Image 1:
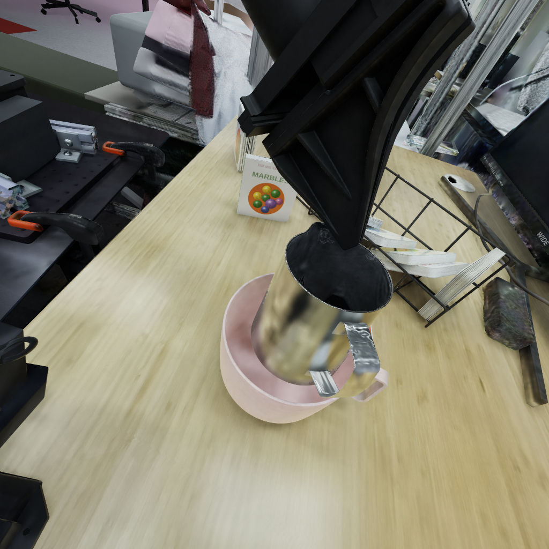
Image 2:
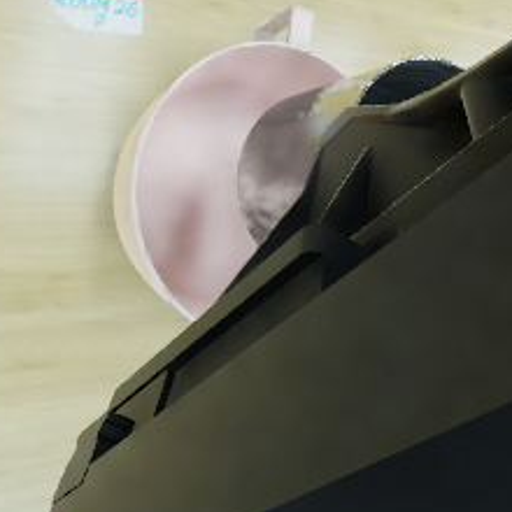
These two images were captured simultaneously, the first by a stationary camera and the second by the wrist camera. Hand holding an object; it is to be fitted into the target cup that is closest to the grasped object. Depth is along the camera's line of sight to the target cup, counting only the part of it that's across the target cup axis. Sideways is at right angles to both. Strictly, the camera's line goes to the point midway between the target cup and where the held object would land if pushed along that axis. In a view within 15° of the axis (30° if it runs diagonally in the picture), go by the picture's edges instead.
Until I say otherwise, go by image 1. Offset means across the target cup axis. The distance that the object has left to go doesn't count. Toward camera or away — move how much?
14.0 mm away from the camera.
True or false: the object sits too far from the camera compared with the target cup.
False
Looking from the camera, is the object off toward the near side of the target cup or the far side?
Near side
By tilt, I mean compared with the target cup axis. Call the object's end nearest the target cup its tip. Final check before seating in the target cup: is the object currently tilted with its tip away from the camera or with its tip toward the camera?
It is tilted with its tip 3.4° toward the camera.
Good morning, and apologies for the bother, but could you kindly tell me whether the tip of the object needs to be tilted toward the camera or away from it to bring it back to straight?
Away
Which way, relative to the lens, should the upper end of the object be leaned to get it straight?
Toward the lens
